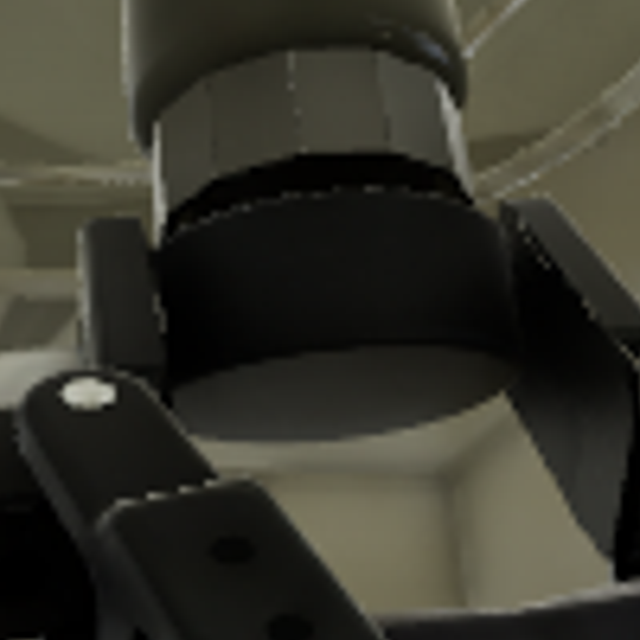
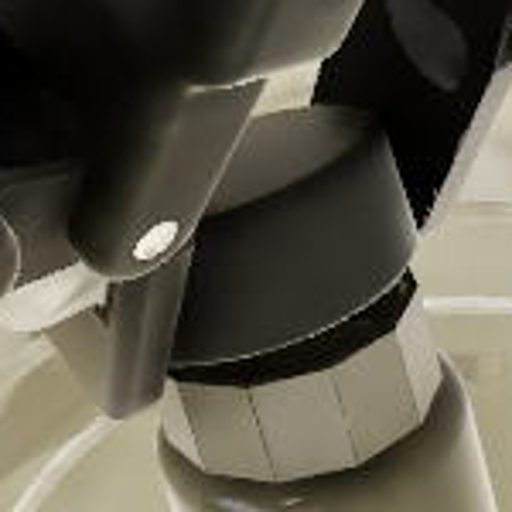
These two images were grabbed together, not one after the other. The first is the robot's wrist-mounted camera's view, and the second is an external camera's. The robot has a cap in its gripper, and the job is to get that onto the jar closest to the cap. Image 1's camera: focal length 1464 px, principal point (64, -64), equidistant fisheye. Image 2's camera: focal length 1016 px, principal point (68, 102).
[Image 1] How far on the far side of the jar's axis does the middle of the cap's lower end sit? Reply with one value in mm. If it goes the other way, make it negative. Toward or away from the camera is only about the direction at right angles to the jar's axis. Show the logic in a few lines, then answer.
Image 1: leading end at (321, 258), jar at (317, 233)
Image 2: leading end at (256, 283), jar at (270, 302)
Let g be the gap along the axis, d the offset away from image 1's camera, and s the offset to the right in image 1
s ≈ 0.1 mm
In image 1 it looks 3.0 mm out along the axis: 0.89 g + 0.46 d = 3.0
In image 2 it looks -1.1 mm across the axis (right is positive): -0.67 d - 0.75 s = -1.1
Solving: g = 2.6 mm, d = 1.5 mm
Final answer: 1.5
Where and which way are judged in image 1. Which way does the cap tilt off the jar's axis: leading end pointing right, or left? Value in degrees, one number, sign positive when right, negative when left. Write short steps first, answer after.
Leading end at (321, 258)
10 mm back along its center line: (329, 341)
If it were straight, that would be at (330, 337)
The difference has a component of 2.1 px left
At about 8.92 px/mm, that's 2.1 / 8.92 = 0.2 mm
Its rear end leans asin(0.2 / 10) = 1° that way, so its leading end points right
Final answer: 1
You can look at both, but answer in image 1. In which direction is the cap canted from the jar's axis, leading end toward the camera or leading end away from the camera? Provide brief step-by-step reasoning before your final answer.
Leading end at (321, 258)
10 mm back along its center line: (329, 341)
If it were straight, that would be at (330, 337)
The difference has a component of 3.8 px away from the camera
At about 3.49 px/mm, that's 3.8 / 3.49 = 1.1 mm
Its rear end leans asin(1.1 / 10) = 6° that way, so its leading end points toward the camera
Final answer: toward
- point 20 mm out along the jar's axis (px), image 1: (337, 393)
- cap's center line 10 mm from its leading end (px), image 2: (231, 214)
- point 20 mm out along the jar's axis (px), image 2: (229, 164)
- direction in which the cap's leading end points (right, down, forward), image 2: [0.36, 0.92, 0.15]
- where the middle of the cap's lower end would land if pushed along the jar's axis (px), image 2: (261, 300)
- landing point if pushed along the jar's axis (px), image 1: (318, 239)
